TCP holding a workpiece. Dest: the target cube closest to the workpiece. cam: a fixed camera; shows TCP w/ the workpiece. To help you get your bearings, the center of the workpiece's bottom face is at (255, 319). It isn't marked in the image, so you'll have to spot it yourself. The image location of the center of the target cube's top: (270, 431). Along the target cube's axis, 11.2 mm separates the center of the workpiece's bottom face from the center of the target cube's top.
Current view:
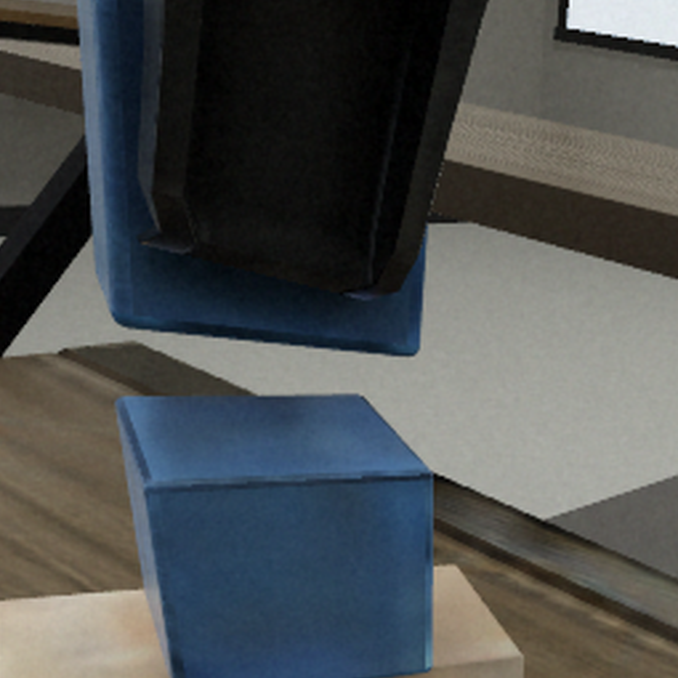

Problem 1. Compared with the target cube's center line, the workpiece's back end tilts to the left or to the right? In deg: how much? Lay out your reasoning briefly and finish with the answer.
Bottom at (255, 319)
10 mm back along its center line: (254, 224)
If it were straight, that would be at (247, 224)
The difference has a component of 7.8 px to the right
At about 9.85 px/mm, that's 7.8 / 9.85 = 0.8 mm
Its back end leans asin(0.8 / 10) = 5° that way, so its bottom points to the left
=> 5° right
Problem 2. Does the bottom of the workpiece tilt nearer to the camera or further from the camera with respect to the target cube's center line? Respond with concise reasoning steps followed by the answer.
If it were straight, the workpiece would be seen about 77° from end-on
It's seen about 81° from end-on
Its back end leans 81 - 77 = 4° further from the camera, so its bottom points nearer to the camera
=> nearer
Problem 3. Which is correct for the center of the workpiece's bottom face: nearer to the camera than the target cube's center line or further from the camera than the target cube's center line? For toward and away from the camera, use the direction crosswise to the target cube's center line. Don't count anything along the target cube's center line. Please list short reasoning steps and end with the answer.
Bottom at (255, 319), target cube at (270, 431)
Gap along the axis ≈ 11.2 mm
Pushed straight on, it lands at (263, 416)
Its miss has a component of 15.6 px further from the camera
Scale that way ≈ 2.75 px/mm
Offset = 15.6 / 2.75 = 5.7 mm
=> further
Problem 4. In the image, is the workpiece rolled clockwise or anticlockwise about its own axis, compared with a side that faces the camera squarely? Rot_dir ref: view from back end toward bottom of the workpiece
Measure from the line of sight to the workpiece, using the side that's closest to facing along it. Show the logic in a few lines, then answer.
Across its bottom, its midline runs from (101, 302) to (390, 334)
Square to the camera, that would run from (102, 298) to (393, 338)
So it's rolled about 8° anticlockwise
=> anticlockwise
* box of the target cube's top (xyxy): [112, 391, 436, 485]
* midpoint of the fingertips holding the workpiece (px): (247, 242)
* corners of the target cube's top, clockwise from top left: (112, 394), (367, 391), (436, 471), (140, 485)
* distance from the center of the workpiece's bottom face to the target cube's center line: 5.7 mm
